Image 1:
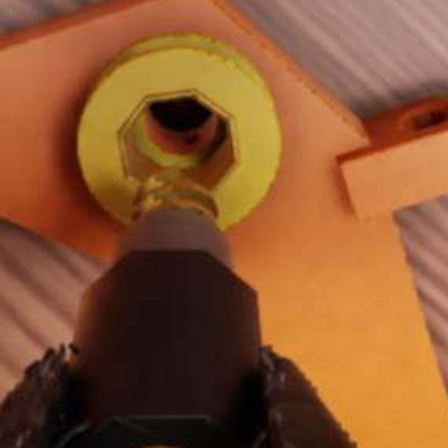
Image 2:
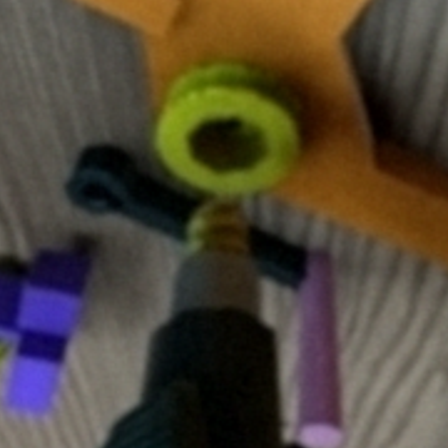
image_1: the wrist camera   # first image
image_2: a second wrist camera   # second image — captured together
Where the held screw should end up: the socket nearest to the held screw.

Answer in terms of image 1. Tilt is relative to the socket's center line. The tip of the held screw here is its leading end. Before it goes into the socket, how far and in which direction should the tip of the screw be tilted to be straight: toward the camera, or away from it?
7° away from the camera
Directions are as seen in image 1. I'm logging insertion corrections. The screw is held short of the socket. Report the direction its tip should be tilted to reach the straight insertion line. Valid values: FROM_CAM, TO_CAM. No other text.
FROM_CAM
